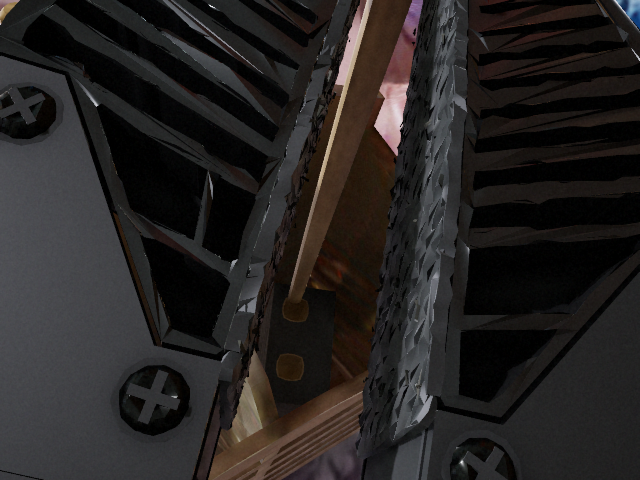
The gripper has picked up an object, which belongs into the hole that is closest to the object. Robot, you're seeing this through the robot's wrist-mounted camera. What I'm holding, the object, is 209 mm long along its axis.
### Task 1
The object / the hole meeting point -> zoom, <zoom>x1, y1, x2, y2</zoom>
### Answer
<zoom>230, 250, 330, 350</zoom>
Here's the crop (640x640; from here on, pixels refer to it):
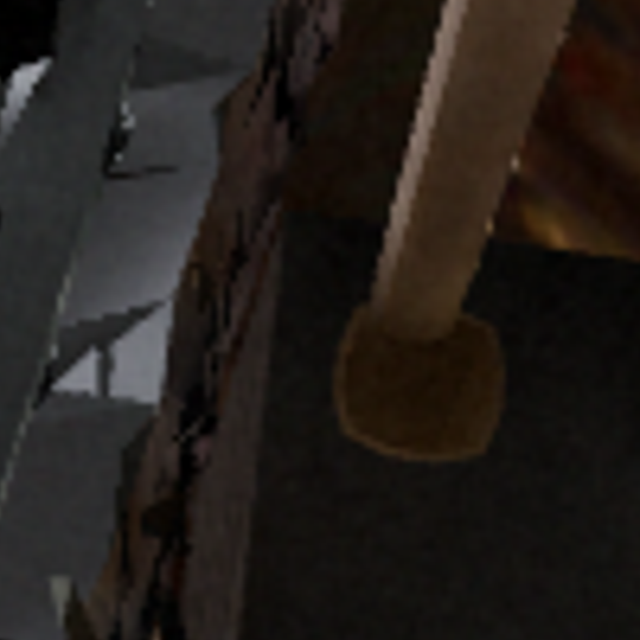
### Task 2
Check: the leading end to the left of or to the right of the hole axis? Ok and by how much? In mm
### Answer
left, 2.0 mm
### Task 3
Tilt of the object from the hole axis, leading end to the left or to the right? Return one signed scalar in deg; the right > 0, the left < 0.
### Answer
+1
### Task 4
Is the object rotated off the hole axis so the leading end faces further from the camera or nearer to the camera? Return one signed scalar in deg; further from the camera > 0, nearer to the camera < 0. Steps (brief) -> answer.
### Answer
If it were straight, the object would be seen about 25° from end-on
It's seen about 15° from end-on
Its rear end leans 25 - 15 = 10° nearer to the camera, so its leading end points further from the camera
=> +10
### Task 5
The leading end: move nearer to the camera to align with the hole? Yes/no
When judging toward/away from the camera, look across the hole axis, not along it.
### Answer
yes
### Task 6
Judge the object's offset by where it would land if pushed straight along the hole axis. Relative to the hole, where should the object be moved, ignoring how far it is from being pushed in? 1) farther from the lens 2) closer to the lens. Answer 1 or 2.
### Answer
2
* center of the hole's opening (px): (419, 379)
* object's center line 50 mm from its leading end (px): (493, 53)
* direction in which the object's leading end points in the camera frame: [-0.11, 0.32, 0.94]
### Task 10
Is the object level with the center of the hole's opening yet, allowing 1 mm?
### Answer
no
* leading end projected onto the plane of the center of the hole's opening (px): (406, 325)
